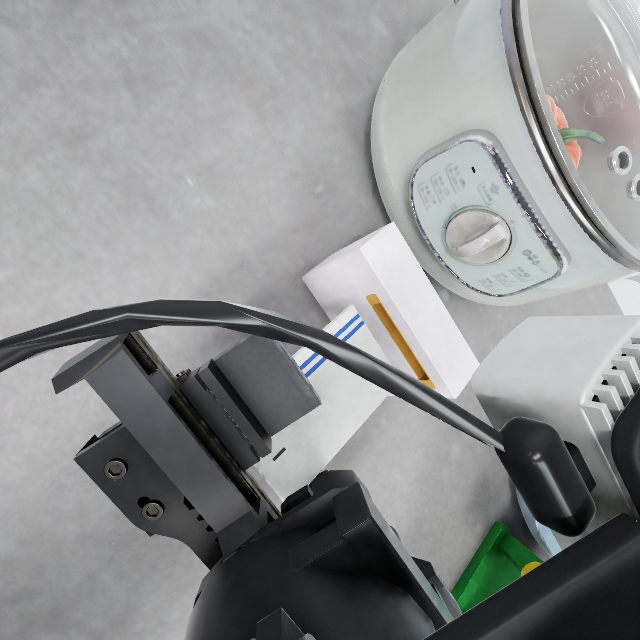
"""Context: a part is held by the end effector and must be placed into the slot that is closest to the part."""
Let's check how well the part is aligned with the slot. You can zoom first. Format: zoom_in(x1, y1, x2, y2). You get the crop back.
zoom_in(200, 190, 530, 520)
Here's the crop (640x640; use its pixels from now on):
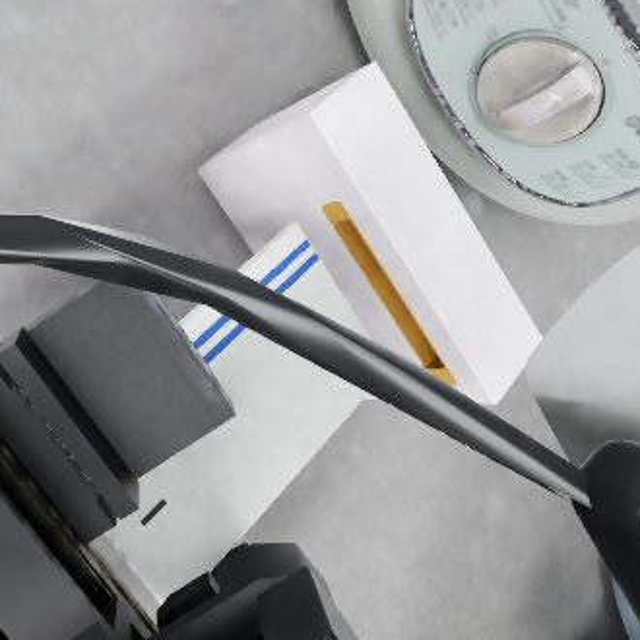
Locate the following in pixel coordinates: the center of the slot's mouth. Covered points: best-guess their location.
x=390, y=296
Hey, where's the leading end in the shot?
x=341, y=297
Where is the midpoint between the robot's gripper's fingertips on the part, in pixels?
x=167, y=472
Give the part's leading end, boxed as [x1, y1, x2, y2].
[291, 223, 390, 366]
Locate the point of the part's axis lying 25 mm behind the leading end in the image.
x=289, y=349
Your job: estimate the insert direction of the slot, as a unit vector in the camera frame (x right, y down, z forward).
[0.66, -0.57, 0.48]
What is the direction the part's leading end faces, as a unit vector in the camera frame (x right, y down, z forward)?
[0.67, -0.58, 0.47]
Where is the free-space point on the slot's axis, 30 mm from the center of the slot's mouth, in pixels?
x=334, y=356
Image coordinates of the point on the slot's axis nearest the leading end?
x=357, y=331
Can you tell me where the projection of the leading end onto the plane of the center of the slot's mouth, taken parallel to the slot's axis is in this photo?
x=374, y=263
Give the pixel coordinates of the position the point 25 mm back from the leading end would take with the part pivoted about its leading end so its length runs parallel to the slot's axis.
x=290, y=349
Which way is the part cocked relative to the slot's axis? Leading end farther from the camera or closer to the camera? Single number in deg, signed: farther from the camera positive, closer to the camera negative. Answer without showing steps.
-1
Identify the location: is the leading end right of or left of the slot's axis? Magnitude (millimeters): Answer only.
10.7 mm left
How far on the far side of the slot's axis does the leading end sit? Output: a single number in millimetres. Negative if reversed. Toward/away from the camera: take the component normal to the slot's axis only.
-7.8
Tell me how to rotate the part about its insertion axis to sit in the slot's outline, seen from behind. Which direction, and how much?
Counterclockwise, 2 degrees
